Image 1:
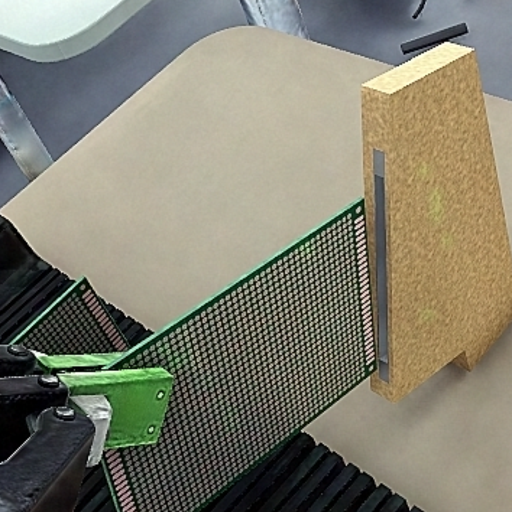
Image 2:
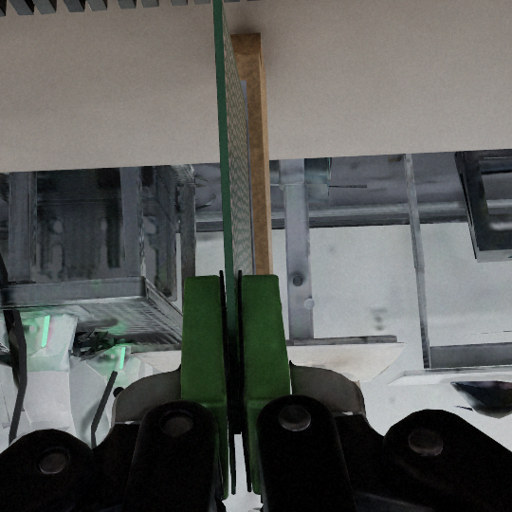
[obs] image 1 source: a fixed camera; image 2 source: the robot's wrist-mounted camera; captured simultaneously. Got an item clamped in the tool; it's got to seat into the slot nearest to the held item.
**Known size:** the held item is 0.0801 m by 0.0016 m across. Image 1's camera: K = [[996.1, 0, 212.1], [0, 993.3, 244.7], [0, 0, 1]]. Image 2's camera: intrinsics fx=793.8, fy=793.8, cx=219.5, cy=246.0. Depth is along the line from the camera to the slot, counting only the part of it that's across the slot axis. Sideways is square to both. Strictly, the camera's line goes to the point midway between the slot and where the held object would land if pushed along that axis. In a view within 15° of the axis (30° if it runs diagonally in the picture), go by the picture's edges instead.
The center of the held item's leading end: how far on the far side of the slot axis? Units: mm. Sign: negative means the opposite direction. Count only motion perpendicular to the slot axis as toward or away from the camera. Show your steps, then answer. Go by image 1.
Leading end at (369, 288), slot at (381, 274)
Gap along the axis ≈ 5.4 mm
Pushed straight in, it lands at (379, 281)
Its miss has a component of 5.7 px farther from the camera
Scale that way ≈ 1.68 px/mm
Offset = 5.7 / 1.68 = 3.4 mm
Answer: 3.4
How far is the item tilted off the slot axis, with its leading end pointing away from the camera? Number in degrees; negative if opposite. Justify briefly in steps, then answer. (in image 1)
Leading end at (369, 288)
50 mm back along its center line: (271, 360)
If it were straight, that would be at (271, 354)
The difference has a component of 3.5 px farther from the camera
At about 1.47 px/mm, that's 3.5 / 1.47 = 2.4 mm
Its rear end leans asin(2.4 / 50) = 3° that way, so its leading end points closer to the camera
Answer: -3
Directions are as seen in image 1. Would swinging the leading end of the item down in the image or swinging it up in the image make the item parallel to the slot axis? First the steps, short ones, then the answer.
Leading end at (369, 288)
50 mm back along its center line: (271, 360)
If it were straight, that would be at (271, 354)
The difference has a component of 5.0 px down in the image
At about 2.95 px/mm, that's 5.0 / 2.95 = 1.7 mm
Its rear end leans asin(1.7 / 50) = 2° that way, so its leading end points up in the image
Answer: Down
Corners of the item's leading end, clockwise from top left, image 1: (361, 196), (364, 198), (377, 369), (374, 367)
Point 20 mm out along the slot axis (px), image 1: (344, 299)
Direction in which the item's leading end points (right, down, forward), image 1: [0.75, -0.47, 0.47]
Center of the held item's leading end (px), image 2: (247, 222)
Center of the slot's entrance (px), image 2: (246, 233)
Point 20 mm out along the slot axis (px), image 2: (243, 237)
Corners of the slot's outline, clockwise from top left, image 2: (233, 111), (246, 110), (258, 352), (246, 353)
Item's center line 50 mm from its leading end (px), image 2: (242, 221)
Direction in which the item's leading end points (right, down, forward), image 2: [0.07, -0.02, 1.00]
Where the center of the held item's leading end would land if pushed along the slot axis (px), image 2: (248, 222)
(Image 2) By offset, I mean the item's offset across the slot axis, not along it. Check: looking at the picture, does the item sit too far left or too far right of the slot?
Too far right
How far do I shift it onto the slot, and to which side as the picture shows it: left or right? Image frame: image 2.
0.8 mm to the left
